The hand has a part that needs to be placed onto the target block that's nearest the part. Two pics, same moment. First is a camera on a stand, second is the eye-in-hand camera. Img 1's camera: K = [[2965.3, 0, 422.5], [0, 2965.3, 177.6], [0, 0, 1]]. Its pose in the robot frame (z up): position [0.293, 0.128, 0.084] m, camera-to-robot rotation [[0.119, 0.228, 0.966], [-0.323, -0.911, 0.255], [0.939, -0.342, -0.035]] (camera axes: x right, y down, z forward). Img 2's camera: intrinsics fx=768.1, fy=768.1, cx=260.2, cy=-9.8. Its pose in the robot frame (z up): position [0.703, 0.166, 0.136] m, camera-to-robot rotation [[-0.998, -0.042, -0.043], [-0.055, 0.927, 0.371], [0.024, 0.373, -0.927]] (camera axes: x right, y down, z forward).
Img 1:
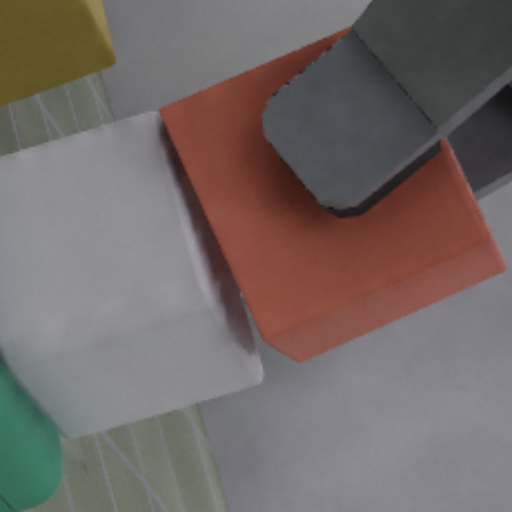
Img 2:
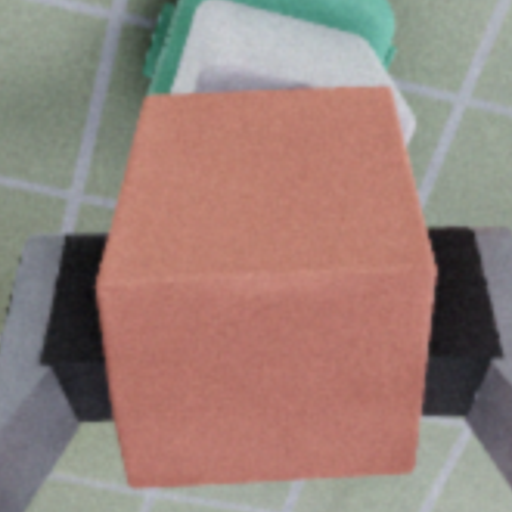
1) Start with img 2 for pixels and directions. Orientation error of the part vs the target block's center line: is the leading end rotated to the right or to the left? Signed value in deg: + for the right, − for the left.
+1
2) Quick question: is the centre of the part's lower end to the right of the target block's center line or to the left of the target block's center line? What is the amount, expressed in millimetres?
1.9 mm left
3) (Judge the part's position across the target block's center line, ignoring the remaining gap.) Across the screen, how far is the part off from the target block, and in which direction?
1.9 mm to the left
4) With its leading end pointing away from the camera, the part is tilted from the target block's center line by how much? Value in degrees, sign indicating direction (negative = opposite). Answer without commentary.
-5
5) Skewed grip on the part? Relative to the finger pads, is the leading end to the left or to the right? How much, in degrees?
1 degree left
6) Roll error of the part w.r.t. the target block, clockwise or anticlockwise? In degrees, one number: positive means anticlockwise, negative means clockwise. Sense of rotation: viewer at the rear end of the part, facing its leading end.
+18
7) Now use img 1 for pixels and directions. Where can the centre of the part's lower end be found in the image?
(228, 241)
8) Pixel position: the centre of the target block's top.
(213, 244)
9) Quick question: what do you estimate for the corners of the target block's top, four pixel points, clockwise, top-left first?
(152, 94), (214, 200), (271, 390), (211, 294)
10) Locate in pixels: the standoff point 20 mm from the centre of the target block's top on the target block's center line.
(347, 195)
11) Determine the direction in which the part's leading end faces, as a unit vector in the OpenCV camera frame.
[-0.90, 0.43, 0.00]
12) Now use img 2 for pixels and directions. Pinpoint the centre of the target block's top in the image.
(282, 177)
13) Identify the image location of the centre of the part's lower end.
(270, 185)
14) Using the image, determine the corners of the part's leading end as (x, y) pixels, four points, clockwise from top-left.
(144, 90), (392, 83), (380, 268), (164, 273)
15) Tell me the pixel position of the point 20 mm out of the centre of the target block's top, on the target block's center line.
(290, 271)
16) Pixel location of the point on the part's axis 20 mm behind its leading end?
(274, 294)
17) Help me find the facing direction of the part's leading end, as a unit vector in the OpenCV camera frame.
[-0.01, -0.46, 0.89]
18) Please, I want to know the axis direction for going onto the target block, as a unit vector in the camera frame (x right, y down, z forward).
[-0.02, -0.37, 0.93]
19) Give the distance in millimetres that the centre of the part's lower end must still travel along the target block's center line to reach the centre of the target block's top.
1.9 mm
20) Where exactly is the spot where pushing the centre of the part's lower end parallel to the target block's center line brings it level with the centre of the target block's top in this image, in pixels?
(270, 177)
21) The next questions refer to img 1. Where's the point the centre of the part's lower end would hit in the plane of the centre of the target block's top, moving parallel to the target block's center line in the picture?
(215, 246)
